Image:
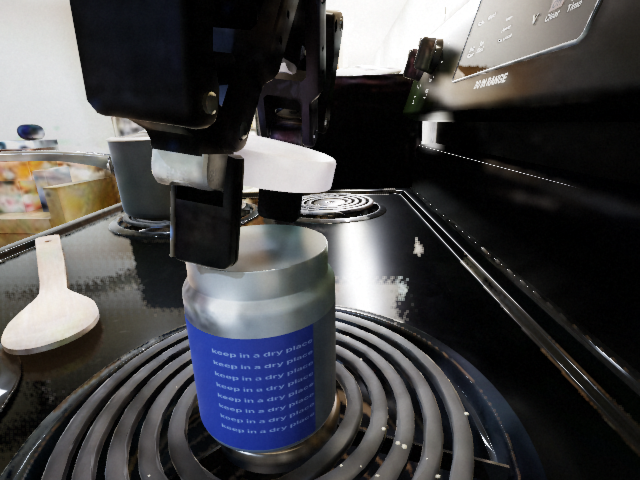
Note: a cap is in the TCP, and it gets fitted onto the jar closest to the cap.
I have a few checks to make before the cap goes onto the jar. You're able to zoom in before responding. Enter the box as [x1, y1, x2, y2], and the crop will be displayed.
[140, 60, 440, 360]
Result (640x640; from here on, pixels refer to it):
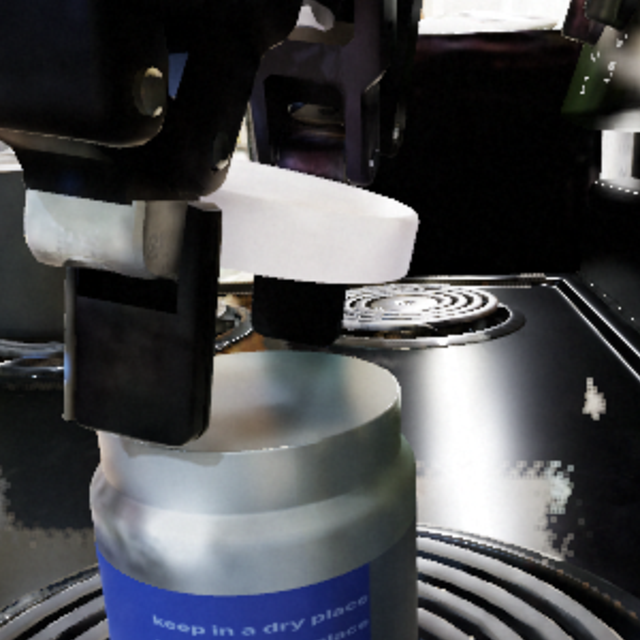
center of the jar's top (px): x=252, y=390
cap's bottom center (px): x=240, y=235
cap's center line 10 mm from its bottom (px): x=248, y=182
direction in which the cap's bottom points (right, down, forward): [-0.21, 0.93, 0.31]
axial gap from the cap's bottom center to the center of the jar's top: 29.1 mm
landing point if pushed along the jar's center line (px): x=253, y=379
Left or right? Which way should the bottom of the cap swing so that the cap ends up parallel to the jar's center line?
right
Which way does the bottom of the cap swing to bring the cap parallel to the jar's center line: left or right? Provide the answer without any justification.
right
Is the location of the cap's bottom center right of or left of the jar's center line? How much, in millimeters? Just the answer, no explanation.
0.4 mm right
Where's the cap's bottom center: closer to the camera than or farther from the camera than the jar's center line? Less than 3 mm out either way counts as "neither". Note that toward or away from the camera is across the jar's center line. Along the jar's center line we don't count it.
farther
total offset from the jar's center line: 6.7 mm
